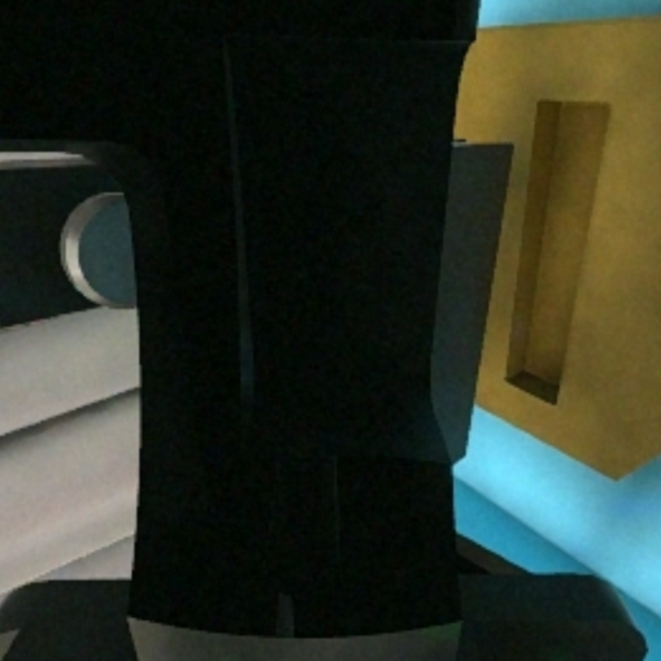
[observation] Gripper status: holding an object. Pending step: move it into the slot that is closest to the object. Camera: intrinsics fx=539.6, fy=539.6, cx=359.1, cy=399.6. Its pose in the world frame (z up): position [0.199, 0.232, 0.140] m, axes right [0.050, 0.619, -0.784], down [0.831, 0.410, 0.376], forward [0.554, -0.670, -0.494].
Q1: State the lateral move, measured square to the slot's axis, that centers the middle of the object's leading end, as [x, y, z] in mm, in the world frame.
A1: [-1.6, -1.6, 0.0]
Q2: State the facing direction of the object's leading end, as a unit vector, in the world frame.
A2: [0.11, -0.15, -0.98]
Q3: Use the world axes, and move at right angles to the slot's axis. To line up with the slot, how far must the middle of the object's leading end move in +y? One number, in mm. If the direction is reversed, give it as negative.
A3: -2
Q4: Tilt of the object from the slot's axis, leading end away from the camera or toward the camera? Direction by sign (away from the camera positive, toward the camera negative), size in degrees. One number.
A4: 11
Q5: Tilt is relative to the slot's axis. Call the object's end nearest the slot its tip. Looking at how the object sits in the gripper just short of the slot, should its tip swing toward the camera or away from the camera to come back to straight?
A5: Its tip should swing 11° toward the camera.
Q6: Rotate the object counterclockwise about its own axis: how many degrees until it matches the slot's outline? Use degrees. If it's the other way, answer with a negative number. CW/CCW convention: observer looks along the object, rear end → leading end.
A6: 0
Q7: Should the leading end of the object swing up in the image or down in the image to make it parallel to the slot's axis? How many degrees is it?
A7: Up, 1°
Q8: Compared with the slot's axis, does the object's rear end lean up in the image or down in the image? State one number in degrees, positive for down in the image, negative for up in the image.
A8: -1
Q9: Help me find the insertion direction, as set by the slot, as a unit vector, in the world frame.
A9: [0.00, 0.00, -1.00]
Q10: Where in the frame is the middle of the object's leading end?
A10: (461, 314)
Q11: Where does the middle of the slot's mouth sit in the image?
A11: (547, 269)
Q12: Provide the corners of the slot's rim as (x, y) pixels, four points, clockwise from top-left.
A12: (537, 99), (612, 102), (556, 406), (504, 381)
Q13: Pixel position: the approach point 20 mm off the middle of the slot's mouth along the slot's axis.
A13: (504, 287)
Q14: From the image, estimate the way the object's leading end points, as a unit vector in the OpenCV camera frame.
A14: [0.69, -0.33, 0.65]
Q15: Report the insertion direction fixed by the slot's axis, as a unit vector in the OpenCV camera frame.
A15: [0.78, -0.38, 0.49]
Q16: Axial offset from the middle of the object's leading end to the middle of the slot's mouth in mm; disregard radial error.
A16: 39 mm
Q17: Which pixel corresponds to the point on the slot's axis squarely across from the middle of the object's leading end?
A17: (457, 307)
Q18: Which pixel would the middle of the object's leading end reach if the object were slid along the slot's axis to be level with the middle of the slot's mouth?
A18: (551, 276)
